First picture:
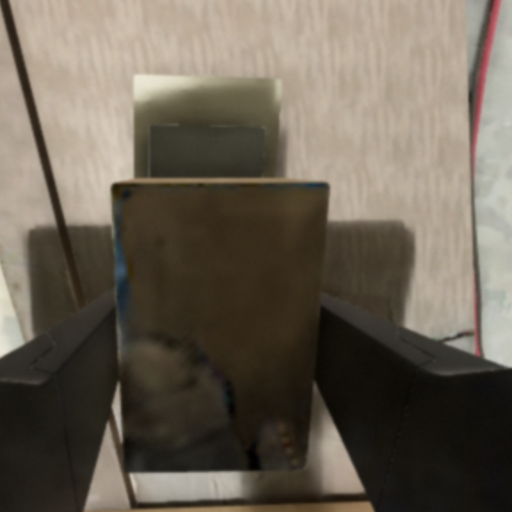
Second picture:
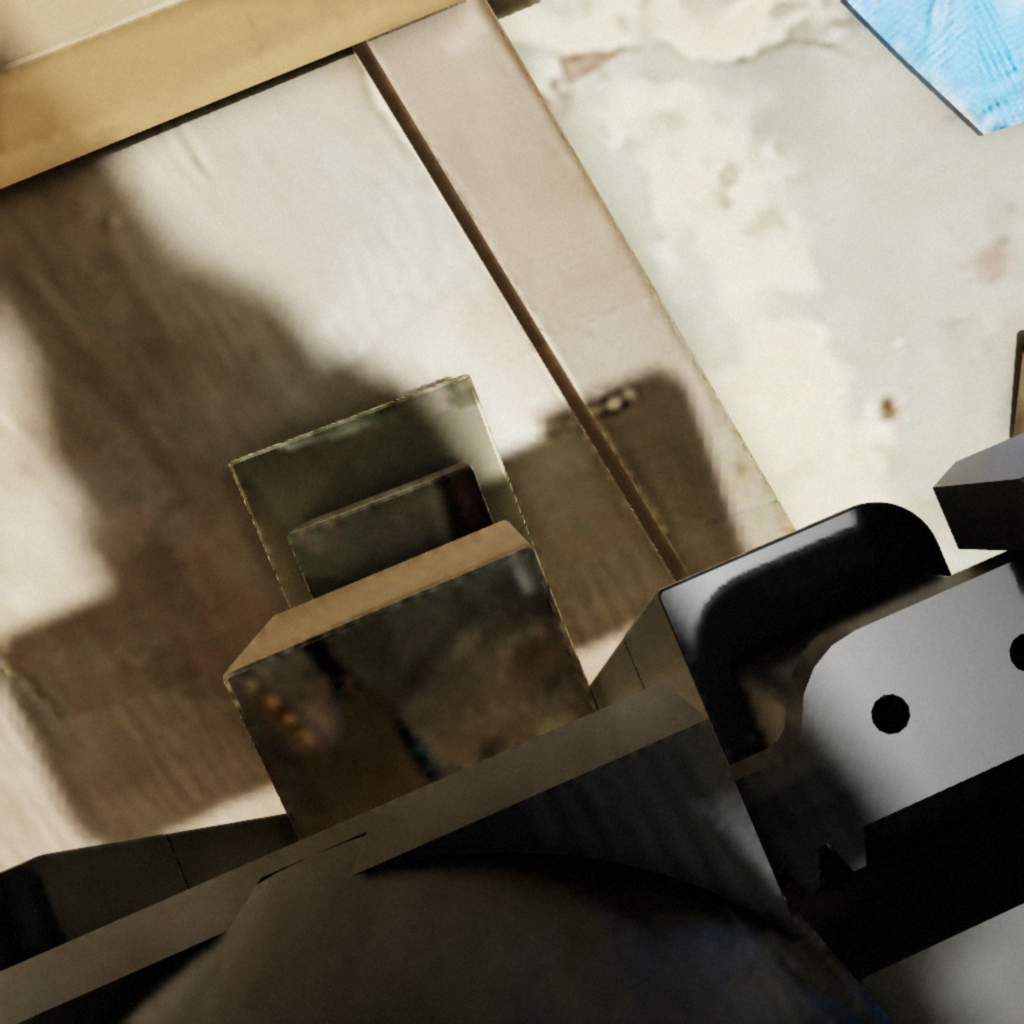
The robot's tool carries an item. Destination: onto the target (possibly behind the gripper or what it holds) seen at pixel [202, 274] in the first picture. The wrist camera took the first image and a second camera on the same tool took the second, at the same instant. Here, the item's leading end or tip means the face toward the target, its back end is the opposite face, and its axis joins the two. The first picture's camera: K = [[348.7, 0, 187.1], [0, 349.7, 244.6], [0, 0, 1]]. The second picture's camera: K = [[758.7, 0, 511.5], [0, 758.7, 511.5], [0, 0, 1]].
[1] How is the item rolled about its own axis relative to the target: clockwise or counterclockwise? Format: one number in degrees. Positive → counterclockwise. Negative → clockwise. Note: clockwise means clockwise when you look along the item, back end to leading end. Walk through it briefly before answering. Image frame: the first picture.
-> Across its leading end, its midline runs from (135, 291) to (278, 290)
Matched to the target, that would run from (135, 289) to (278, 292)
So it's rolled about 1° counterclockwise
Answer: +1
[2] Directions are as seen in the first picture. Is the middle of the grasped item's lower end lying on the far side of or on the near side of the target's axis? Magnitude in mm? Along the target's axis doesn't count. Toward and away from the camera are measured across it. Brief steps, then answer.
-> The first picture: leading end at (207, 291), target at (202, 274)
The second picture: leading end at (465, 739), target at (471, 728)
Let g be the gap along the axis, d the offset away from the first picture's camera, and s the offset to the right in the first picture
s ≈ 0.4 mm
In the first picture it looks 6.1 mm out along the axis: 0.28 g + 0.96 d - 0.01 s = 6.1
In the second picture it looks 2.0 mm out along the axis: 0.38 g - 0.84 d + 0.38 s = 2.0
Solving: g = 11.5 mm, d = 3.0 mm
Answer: Far side, 3.0 mm
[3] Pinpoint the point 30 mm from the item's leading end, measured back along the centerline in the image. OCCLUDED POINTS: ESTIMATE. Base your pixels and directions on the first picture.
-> (215, 328)
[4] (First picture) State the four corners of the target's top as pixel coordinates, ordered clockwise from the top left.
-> (147, 122), (267, 125), (249, 402), (147, 401)
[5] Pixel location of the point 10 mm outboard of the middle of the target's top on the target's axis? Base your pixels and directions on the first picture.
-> (204, 282)
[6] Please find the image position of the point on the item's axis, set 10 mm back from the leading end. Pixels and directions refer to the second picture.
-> (467, 760)
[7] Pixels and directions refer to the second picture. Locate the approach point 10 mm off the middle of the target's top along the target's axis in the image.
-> (474, 747)
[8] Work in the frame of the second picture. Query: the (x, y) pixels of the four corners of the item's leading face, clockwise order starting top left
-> (269, 616), (507, 517), (643, 852), (424, 951)
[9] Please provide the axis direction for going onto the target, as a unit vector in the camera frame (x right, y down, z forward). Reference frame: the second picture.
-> [-0.12, -0.11, 0.99]
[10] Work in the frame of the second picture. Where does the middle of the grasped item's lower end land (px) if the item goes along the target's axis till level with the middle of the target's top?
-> (462, 719)
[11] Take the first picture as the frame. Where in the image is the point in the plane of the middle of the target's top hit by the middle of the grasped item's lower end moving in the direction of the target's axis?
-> (205, 281)
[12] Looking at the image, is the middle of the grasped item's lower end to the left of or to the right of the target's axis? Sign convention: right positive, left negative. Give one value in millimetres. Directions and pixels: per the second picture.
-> -1.7
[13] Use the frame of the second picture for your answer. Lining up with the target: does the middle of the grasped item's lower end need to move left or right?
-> Right
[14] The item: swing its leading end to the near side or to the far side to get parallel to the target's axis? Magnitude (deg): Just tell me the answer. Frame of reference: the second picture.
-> Near side, 1°
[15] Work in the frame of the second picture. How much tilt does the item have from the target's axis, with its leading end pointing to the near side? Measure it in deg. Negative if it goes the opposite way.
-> -1
